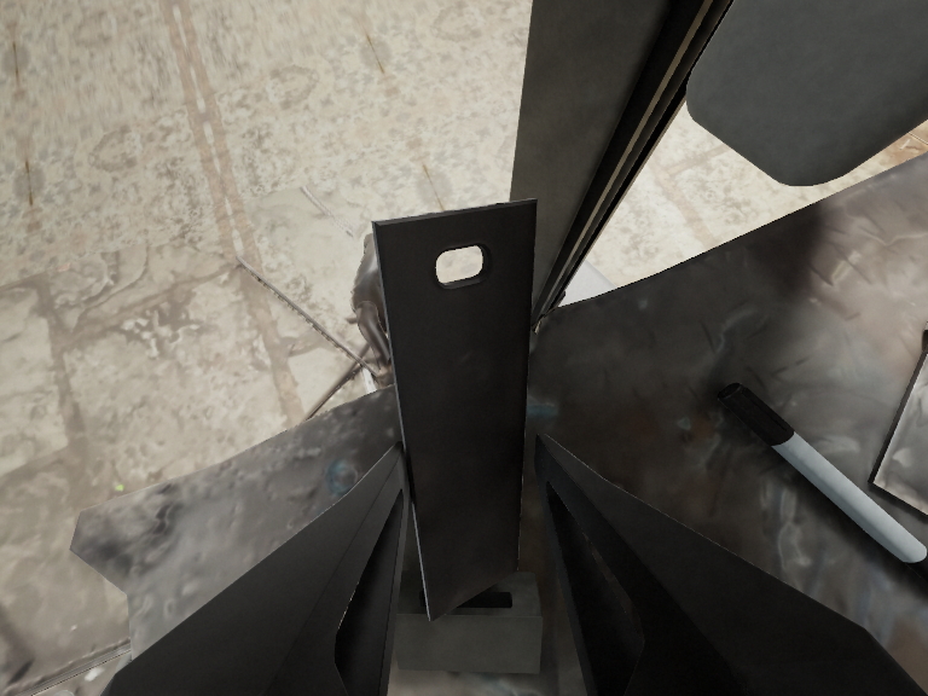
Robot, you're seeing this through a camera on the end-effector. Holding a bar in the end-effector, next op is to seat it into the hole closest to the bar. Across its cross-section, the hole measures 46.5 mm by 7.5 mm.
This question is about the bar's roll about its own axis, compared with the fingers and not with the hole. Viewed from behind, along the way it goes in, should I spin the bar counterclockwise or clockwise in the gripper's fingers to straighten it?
clockwise
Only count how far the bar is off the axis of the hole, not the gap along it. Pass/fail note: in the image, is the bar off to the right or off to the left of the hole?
Off to the right
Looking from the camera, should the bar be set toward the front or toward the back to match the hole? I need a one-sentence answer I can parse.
It should be set toward the back.
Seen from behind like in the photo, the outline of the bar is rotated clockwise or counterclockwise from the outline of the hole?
counterclockwise
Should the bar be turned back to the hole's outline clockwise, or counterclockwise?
clockwise
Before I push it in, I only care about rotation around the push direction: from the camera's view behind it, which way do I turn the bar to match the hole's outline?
Clockwise
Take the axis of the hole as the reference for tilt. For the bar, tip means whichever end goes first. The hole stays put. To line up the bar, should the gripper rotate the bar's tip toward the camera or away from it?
Rotate the tip 6° toward the camera.
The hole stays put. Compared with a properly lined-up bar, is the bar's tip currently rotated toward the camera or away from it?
The tip is rotated 6° away from the camera.
